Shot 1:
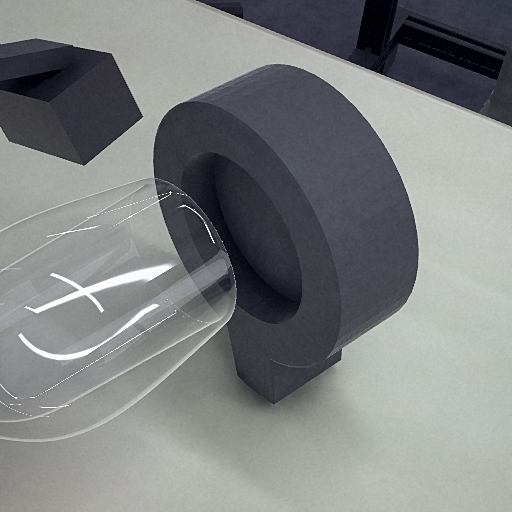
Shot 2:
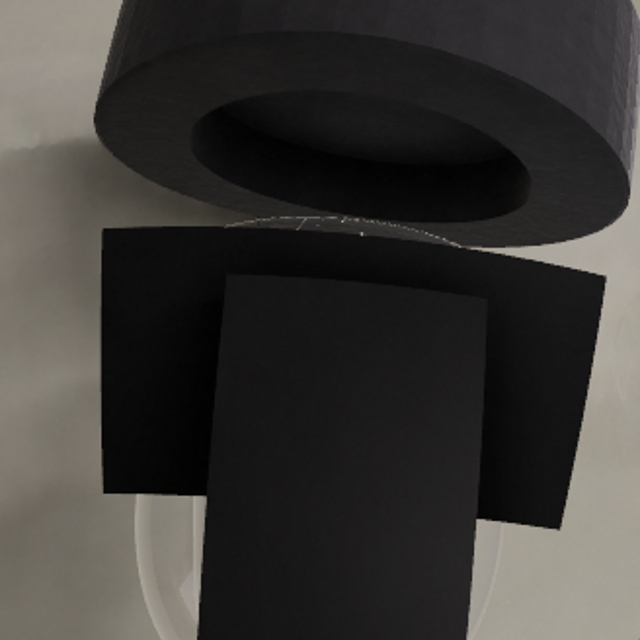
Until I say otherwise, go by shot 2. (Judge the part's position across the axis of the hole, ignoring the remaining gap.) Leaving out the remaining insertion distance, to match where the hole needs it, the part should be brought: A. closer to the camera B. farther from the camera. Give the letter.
B
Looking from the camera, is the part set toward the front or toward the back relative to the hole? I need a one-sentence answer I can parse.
It is set toward the front.
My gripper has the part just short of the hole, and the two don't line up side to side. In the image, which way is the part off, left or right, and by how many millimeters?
Left, 0.8 mm
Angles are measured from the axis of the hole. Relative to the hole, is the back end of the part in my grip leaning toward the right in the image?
Yes
